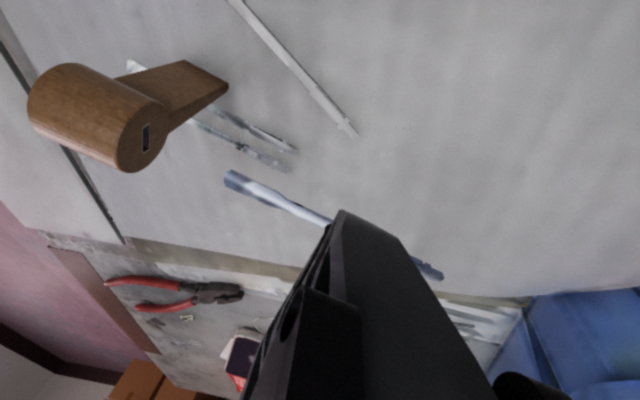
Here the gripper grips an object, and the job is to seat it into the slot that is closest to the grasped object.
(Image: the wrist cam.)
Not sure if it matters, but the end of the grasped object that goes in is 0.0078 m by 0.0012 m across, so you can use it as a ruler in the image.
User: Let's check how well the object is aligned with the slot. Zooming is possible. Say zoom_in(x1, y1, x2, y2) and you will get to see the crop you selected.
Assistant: zoom_in(110, 20, 320, 230)
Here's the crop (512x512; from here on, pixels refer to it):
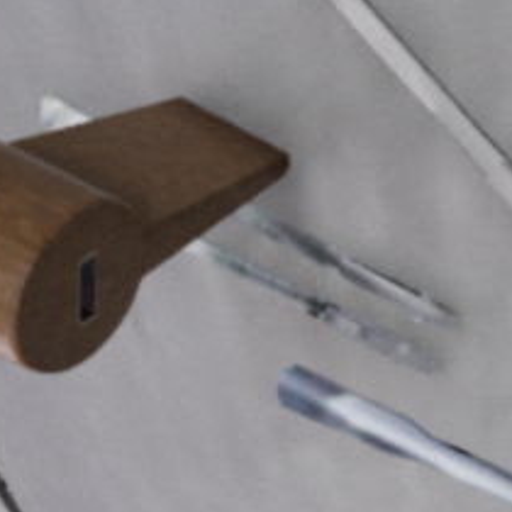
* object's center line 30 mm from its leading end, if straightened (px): [464, 469]
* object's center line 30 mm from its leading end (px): [465, 467]
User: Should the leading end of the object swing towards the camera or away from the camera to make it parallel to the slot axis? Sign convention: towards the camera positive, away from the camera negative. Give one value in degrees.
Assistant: -0.2
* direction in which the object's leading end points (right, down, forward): [-0.89, -0.42, -0.16]
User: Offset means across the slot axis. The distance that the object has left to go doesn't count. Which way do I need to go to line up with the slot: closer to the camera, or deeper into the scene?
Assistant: Closer to the camera.
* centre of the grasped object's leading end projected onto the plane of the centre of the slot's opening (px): [107, 301]
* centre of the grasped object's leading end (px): [279, 382]
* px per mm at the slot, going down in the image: 7.7
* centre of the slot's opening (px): [88, 290]
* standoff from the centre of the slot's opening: 25 mm
